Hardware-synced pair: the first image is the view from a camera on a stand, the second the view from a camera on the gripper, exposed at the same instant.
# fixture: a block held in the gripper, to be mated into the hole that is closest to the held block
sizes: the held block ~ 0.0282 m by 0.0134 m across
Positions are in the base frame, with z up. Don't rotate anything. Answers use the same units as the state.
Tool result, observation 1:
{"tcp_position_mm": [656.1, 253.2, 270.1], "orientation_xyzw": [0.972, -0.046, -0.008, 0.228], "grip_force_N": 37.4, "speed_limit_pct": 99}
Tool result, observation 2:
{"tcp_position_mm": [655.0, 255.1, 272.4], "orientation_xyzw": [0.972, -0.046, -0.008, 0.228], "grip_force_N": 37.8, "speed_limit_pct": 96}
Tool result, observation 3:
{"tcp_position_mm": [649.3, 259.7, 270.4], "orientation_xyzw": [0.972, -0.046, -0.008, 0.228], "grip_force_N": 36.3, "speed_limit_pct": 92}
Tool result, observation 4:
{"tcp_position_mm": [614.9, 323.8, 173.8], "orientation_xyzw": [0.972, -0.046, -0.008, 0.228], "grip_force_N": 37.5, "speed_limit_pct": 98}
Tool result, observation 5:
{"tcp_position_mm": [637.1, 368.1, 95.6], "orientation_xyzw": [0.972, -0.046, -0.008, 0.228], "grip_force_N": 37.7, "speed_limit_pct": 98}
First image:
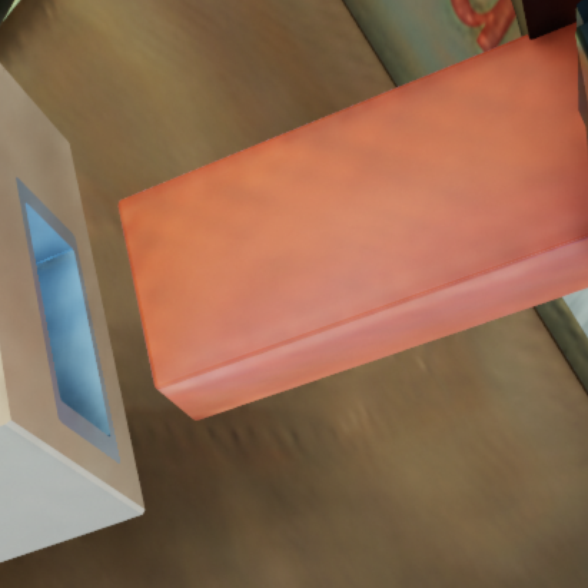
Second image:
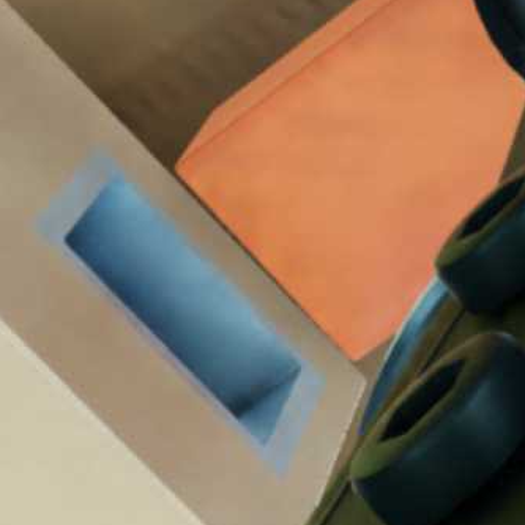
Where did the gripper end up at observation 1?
[656.1, 253.2, 270.1]
